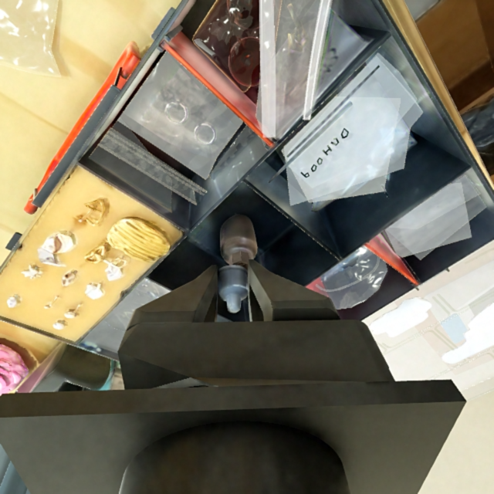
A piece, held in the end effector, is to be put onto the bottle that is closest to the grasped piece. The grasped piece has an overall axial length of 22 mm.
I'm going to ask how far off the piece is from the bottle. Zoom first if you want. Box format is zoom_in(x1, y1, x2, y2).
zoom_in(170, 210, 270, 310)
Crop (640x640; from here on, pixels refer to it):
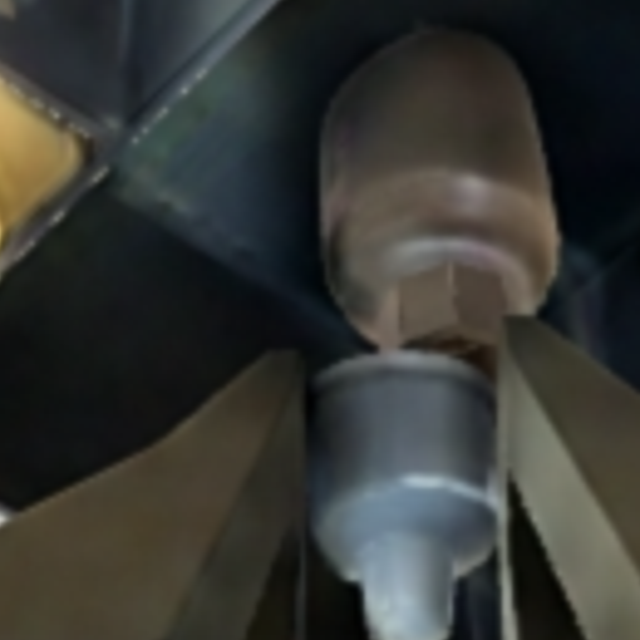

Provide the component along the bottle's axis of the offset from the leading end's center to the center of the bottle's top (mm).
6 mm

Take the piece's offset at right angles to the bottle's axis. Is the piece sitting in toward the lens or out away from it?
in

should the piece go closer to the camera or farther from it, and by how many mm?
farther from the camera, 3 mm

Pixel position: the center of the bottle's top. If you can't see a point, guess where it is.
(457, 379)

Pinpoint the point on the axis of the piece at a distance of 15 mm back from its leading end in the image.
(405, 563)

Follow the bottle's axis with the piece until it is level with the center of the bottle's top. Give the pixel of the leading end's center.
(392, 360)

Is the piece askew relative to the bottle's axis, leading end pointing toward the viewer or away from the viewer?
Toward

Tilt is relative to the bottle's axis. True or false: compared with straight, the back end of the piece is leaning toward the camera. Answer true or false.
false

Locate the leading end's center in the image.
(397, 407)

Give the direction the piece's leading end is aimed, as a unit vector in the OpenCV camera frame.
[-0.07, -0.77, 0.63]
